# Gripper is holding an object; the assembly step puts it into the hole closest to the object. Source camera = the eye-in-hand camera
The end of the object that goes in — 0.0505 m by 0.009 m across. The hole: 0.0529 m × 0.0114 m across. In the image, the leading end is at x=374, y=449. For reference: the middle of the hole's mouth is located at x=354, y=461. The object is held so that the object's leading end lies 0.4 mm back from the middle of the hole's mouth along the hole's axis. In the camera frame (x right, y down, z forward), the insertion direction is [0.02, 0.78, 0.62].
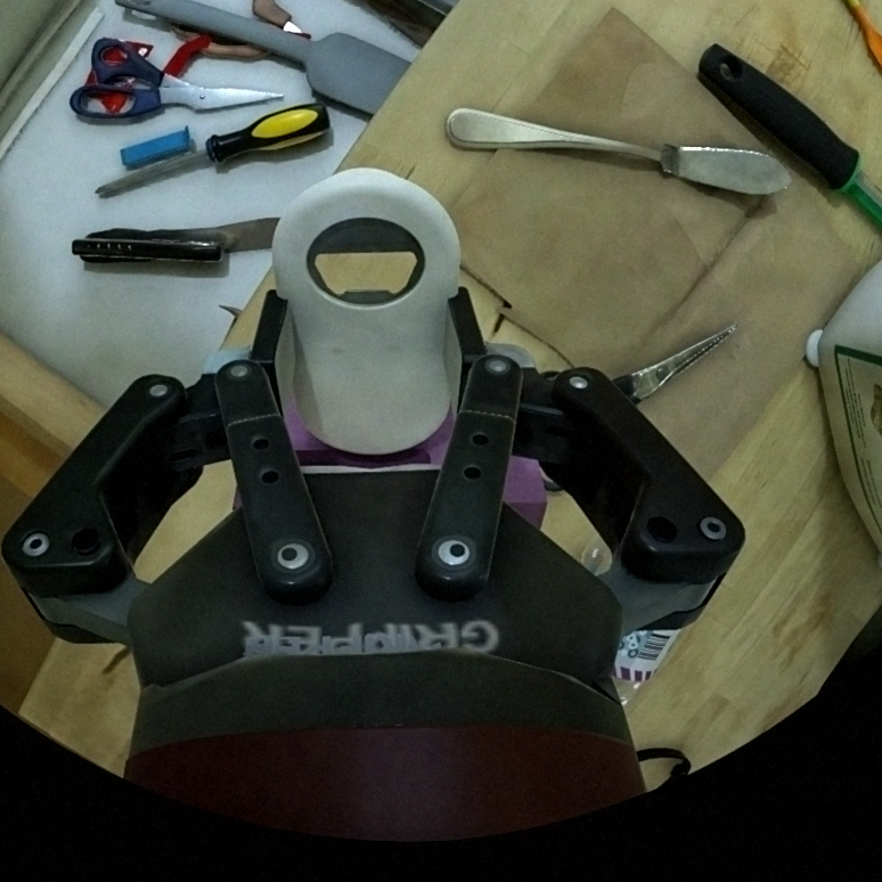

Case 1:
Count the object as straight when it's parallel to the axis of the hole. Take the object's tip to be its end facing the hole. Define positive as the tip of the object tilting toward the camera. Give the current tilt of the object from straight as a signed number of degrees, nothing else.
-3.5
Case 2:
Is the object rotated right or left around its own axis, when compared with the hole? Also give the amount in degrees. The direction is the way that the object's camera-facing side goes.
right, 0.3°
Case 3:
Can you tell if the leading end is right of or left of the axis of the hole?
right
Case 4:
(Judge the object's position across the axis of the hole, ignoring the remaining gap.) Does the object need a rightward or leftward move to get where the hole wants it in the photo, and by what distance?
Leftward, 7.2 mm
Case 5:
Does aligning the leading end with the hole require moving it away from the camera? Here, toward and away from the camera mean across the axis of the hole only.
no
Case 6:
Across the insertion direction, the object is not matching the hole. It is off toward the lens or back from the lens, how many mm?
Back from the lens, 4.8 mm.
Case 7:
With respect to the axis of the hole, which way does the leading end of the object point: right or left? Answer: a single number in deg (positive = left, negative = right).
0.1
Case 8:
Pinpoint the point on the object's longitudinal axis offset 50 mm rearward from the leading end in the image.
x=369, y=342
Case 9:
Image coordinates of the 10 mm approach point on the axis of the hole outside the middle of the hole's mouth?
x=352, y=442
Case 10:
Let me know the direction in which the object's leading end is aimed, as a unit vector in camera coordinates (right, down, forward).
[0.02, 0.74, 0.67]
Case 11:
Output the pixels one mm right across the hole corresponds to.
2.9
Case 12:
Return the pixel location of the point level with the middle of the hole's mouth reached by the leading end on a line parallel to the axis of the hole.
x=374, y=450
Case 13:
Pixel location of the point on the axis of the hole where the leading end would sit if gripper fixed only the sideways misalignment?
x=354, y=461
